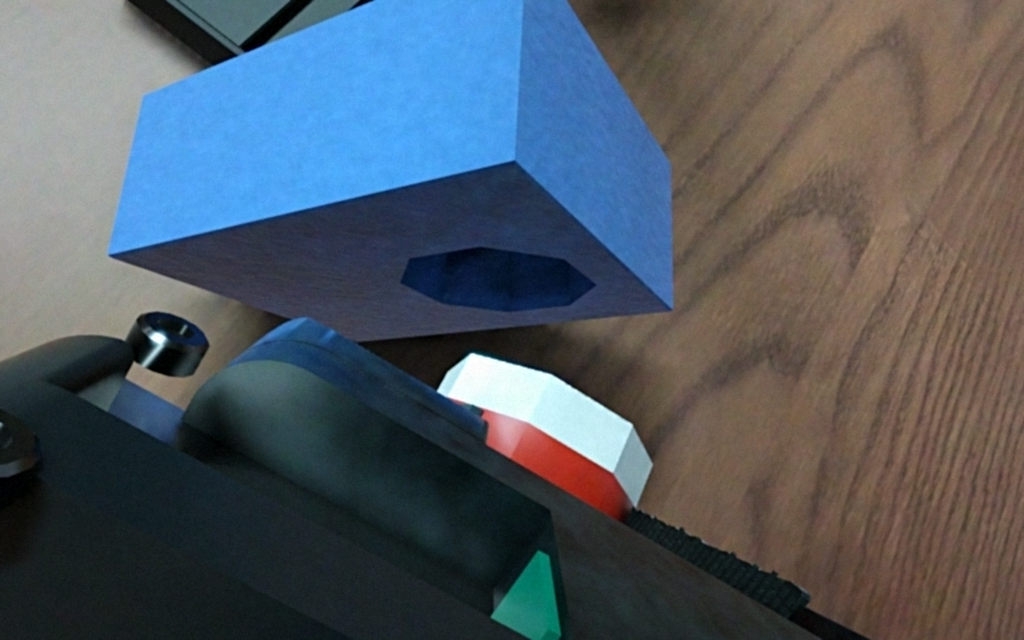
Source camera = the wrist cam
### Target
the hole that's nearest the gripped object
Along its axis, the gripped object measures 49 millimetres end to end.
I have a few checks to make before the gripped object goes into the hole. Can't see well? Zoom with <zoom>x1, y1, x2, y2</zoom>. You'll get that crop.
<zoom>300, 30, 810, 540</zoom>
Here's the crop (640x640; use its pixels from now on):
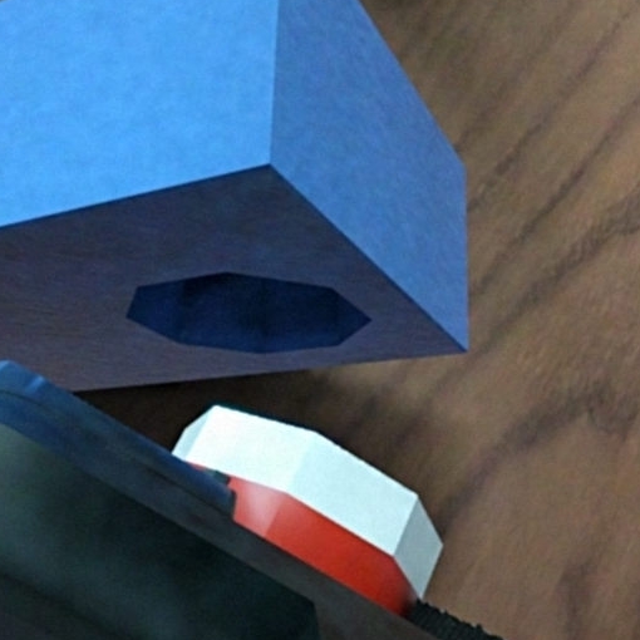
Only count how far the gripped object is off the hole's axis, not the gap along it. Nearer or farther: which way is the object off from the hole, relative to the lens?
Nearer
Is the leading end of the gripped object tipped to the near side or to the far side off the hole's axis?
far side
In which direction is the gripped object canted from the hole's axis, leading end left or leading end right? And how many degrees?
right, 23°
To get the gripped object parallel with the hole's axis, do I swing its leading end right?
no
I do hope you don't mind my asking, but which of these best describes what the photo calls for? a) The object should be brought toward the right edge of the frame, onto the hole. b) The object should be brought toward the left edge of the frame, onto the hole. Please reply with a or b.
b
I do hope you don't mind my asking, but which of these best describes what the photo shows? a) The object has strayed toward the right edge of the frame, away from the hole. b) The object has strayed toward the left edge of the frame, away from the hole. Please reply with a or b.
a
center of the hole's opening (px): (246, 318)
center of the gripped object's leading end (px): (310, 483)
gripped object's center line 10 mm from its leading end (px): (283, 541)
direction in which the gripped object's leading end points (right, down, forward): [0.43, -0.81, 0.39]
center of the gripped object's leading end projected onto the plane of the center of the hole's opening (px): (317, 296)
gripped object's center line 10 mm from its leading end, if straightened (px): (308, 549)
